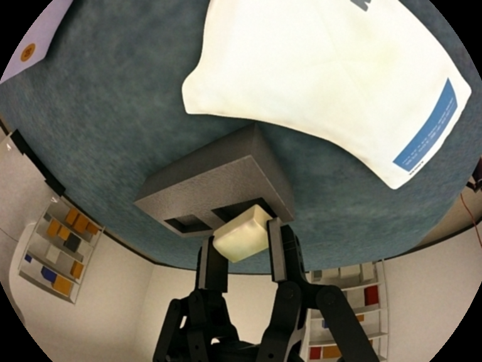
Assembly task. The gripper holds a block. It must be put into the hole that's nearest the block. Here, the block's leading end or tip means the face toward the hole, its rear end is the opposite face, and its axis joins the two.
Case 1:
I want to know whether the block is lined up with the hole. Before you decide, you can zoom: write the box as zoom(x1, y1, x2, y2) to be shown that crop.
zoom(180, 160, 320, 300)
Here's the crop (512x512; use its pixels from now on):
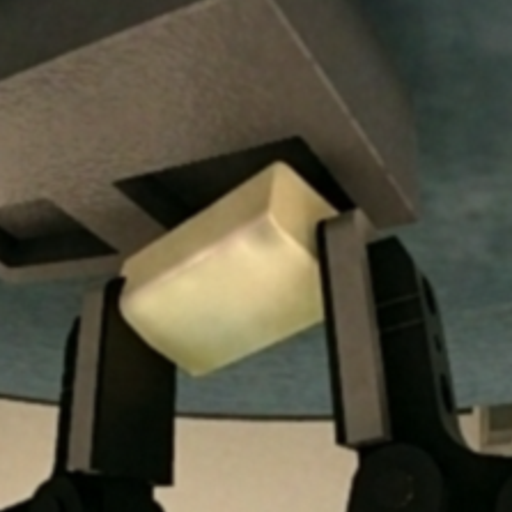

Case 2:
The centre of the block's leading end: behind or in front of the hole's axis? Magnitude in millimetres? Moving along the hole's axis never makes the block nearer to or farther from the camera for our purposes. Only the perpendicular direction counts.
In front, 1 mm

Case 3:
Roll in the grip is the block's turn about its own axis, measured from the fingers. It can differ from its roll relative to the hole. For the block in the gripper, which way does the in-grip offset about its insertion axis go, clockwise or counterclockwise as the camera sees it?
counterclockwise

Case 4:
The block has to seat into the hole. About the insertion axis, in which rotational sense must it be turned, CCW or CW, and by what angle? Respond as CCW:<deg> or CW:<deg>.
CW:16

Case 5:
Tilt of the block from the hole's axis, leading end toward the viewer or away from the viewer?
Away

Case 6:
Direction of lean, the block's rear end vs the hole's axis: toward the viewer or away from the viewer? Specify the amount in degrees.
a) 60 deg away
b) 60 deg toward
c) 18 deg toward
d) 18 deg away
c

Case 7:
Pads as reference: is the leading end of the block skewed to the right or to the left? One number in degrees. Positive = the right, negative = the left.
0
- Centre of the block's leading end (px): [241, 248]
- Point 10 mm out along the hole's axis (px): [227, 241]
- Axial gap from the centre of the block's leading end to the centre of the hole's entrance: 11 mm
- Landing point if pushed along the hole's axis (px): [248, 198]
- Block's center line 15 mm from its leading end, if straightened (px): [232, 320]
